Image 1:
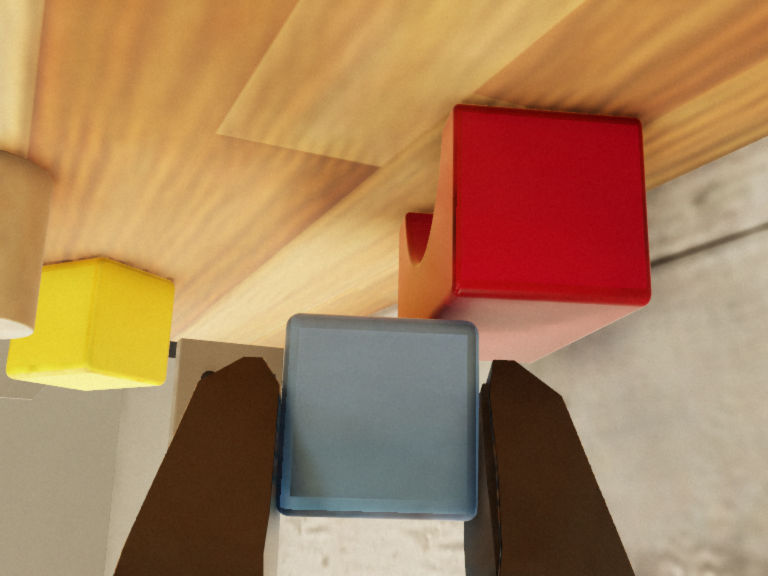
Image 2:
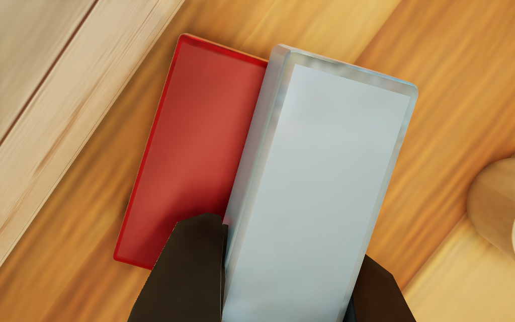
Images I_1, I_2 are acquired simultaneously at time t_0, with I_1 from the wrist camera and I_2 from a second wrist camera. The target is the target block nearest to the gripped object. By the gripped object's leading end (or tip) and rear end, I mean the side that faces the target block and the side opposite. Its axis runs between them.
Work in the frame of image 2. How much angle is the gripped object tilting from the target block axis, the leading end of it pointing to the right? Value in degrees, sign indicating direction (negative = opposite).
0
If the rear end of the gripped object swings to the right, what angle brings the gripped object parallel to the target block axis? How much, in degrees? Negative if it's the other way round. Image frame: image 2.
0
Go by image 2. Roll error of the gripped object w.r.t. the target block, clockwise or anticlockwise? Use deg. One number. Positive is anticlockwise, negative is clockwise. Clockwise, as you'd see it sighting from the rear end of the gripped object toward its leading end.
+3
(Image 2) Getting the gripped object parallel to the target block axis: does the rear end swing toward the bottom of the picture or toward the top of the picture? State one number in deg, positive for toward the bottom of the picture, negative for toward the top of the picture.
0
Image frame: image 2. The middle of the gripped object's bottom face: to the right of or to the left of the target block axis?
Right
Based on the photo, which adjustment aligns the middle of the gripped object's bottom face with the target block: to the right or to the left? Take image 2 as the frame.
Left
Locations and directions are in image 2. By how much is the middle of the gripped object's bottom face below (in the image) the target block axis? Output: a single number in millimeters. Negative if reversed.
+1.4
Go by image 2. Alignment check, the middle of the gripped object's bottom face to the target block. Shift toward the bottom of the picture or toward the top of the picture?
Up
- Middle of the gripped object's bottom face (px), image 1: (372, 350)
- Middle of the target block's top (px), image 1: (501, 337)
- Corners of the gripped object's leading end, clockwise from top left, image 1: (286, 309), (480, 318), (428, 378), (298, 372)
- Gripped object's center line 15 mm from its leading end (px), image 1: (369, 435)
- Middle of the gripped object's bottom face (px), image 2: (293, 175)
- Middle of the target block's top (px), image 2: (200, 169)
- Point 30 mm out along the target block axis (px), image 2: (199, 203)
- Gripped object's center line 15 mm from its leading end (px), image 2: (302, 192)
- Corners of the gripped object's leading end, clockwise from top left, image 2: (273, 42), (383, 74), (311, 296), (207, 272)
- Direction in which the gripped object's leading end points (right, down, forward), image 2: [-0.09, -0.22, 0.97]
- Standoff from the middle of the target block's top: 2.3 mm
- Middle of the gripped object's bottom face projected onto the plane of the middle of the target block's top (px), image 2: (292, 173)
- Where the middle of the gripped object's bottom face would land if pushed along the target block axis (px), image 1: (372, 338)
